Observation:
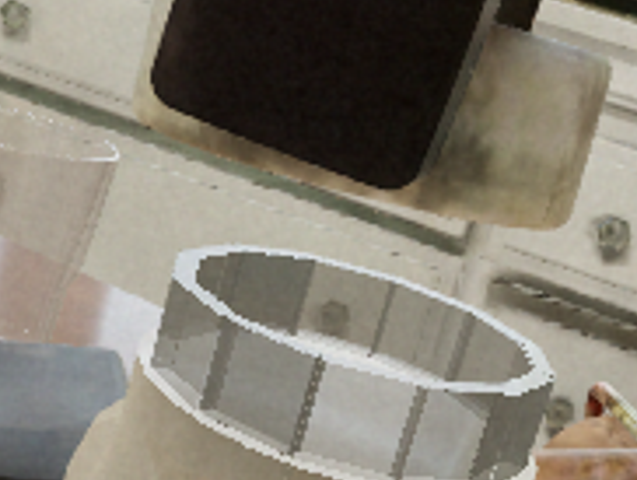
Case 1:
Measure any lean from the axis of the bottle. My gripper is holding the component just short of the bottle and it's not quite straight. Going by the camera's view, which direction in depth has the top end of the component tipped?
Away from the camera
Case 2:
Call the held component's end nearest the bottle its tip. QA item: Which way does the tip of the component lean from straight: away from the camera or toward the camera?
The tip leans 5° toward the camera.
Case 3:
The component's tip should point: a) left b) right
a
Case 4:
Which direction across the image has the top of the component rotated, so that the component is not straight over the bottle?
Left
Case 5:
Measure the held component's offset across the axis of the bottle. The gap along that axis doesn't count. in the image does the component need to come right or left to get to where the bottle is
right
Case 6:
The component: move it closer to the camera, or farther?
Closer
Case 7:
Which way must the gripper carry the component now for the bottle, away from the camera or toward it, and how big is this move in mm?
Toward the camera, 4.3 mm.
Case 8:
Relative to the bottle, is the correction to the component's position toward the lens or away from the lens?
Toward the lens
